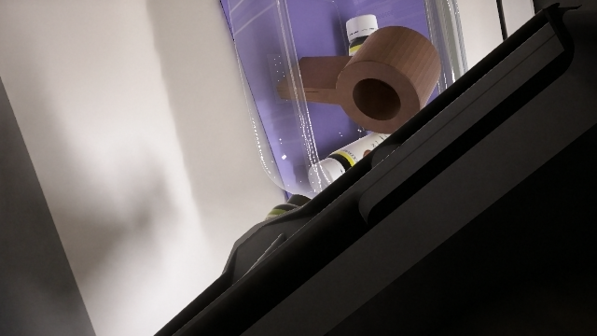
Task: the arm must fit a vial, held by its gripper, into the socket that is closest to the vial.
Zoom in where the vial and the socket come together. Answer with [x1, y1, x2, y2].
[200, 30, 460, 290]
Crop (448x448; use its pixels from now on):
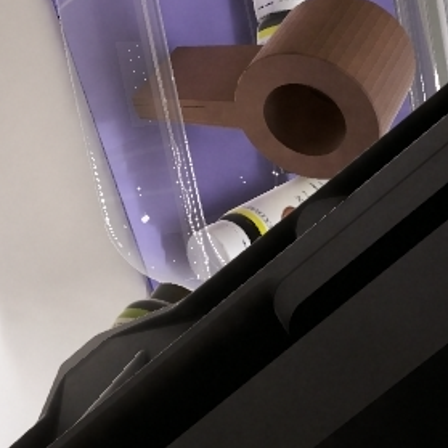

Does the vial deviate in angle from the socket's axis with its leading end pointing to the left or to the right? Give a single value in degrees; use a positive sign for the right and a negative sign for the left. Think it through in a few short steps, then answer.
Leading end at (185, 305)
10 mm back along its center line: (164, 338)
If it were straight, that would be at (164, 337)
The difference has a component of 0.9 px to the right
At about 4.38 px/mm, that's 0.9 / 4.38 = 0.2 mm
Its tail end leans asin(0.2 / 10) = 1° that way, so its leading end points to the left
Final answer: -1

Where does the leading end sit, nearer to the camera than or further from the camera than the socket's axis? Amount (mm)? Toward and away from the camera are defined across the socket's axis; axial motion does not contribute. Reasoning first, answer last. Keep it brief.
Leading end at (185, 305), socket at (303, 121)
Gap along the axis ≈ 74.8 mm
Pushed straight in, it lands at (306, 116)
Its miss has a component of 5.6 px nearer to the camera
Scale that way ≈ 2.53 px/mm
Offset = 5.6 / 2.53 = 2.2 mm
Final answer: nearer, 2.2 mm

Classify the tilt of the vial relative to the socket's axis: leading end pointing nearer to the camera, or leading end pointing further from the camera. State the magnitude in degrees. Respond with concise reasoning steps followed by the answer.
Leading end at (185, 305)
10 mm back along its center line: (164, 338)
If it were straight, that would be at (164, 337)
The difference has a component of 0.7 px further from the camera
At about 1.86 px/mm, that's 0.7 / 1.86 = 0.4 mm
Its tail end leans asin(0.4 / 10) = 2° that way, so its leading end points nearer to the camera
Final answer: nearer, 2 degrees
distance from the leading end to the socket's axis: 2.2 mm
